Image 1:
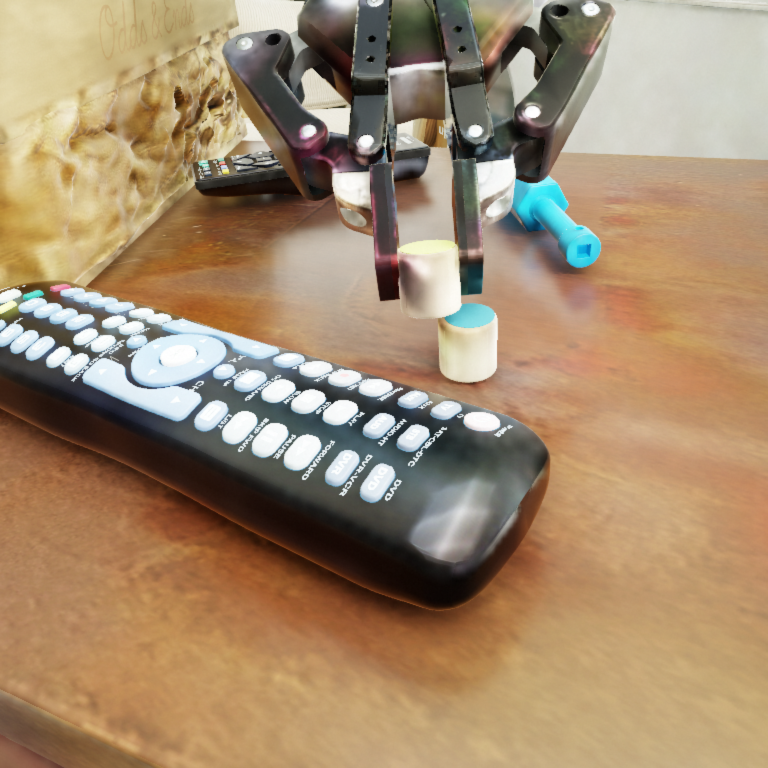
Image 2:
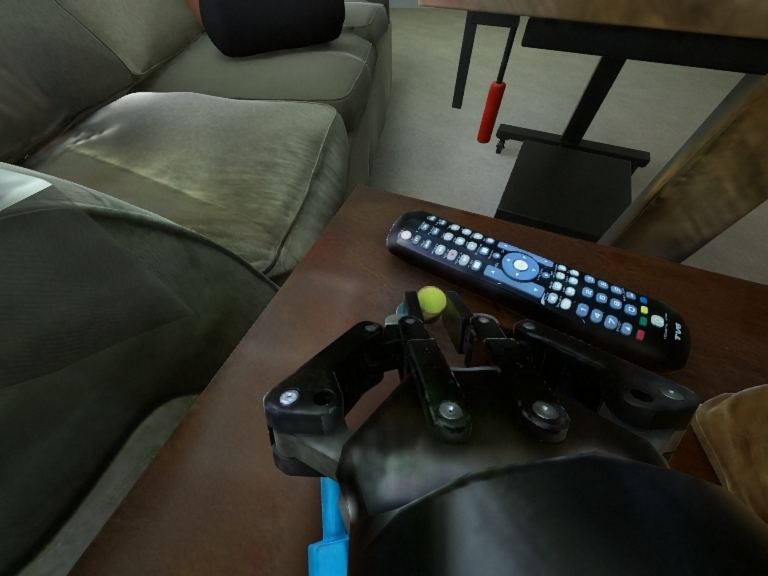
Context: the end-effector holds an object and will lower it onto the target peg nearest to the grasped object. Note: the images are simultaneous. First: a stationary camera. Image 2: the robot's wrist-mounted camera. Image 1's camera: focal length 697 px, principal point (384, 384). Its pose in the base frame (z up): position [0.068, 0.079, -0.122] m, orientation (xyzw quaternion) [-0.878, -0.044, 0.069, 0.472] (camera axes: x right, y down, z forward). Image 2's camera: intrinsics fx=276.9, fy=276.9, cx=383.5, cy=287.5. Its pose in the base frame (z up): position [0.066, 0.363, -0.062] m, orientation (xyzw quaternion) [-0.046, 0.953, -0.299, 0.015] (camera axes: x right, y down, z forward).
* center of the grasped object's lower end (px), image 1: (431, 309)
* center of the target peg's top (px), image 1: (467, 316)
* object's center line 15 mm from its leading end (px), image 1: (427, 261)
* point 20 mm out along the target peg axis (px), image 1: (466, 254)
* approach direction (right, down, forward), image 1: [0.08, 0.84, 0.54]
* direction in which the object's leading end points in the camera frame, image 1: [0.09, 0.90, 0.42]
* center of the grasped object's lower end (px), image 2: (426, 311)
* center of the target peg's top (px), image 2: (409, 312)
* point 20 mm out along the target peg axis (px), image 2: (412, 295)
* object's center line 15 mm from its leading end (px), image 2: (430, 302)
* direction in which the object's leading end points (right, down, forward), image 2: [-0.02, 0.45, 0.89]
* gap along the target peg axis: 2.5 mm
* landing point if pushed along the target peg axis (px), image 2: (426, 313)
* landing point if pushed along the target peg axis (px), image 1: (431, 316)
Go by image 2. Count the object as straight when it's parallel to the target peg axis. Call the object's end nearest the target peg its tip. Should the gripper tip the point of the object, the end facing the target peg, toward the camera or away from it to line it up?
Toward the camera
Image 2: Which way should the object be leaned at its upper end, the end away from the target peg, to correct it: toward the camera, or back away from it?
Back away from it
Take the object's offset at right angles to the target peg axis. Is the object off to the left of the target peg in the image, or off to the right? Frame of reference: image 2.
It's off to the right.
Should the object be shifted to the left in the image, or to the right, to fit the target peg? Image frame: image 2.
It should be shifted to the left.
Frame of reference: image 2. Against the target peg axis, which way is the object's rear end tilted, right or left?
right
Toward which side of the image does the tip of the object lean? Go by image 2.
Left
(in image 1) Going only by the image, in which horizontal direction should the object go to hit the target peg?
Rightward
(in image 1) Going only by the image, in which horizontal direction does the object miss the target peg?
Leftward
